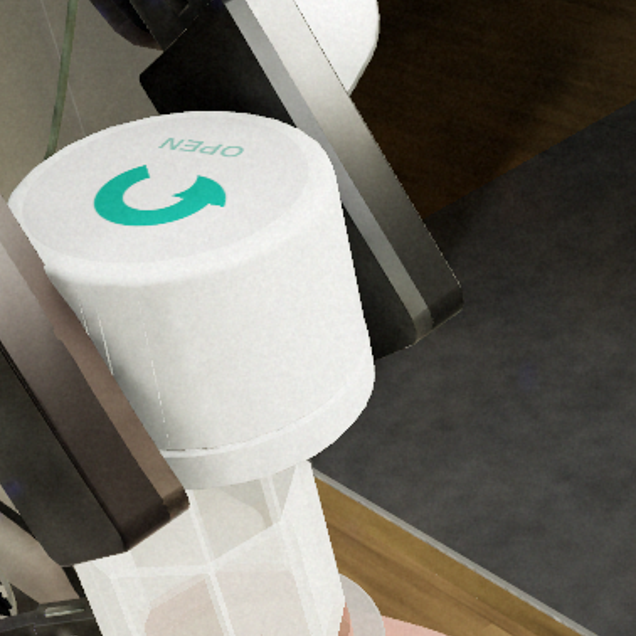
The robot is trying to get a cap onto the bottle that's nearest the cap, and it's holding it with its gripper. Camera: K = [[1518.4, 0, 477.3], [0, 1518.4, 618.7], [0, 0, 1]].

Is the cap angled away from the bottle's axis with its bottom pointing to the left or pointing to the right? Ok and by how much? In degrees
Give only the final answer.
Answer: Left, 1°
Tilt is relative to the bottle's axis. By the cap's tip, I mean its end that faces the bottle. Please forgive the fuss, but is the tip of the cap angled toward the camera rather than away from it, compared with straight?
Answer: No
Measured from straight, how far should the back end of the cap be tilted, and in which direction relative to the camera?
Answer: 4°, away from the camera
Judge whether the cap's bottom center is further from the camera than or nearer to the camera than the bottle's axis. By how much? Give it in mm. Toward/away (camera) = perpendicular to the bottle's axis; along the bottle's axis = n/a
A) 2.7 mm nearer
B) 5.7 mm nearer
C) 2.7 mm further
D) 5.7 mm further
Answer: C
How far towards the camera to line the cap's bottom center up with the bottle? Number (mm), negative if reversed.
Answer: 2.7
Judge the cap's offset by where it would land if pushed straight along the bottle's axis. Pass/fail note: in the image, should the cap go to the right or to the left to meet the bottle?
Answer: To the left
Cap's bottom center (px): (219, 390)
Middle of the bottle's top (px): (186, 497)
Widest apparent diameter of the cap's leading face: 315 px
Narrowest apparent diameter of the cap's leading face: 180 px
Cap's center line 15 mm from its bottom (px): (186, 262)
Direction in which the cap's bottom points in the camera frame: [0.09, 0.70, 0.71]
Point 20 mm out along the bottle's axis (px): (132, 330)
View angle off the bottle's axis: 55°
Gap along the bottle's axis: 9.6 mm
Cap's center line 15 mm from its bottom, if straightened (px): (181, 258)
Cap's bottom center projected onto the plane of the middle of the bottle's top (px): (241, 467)
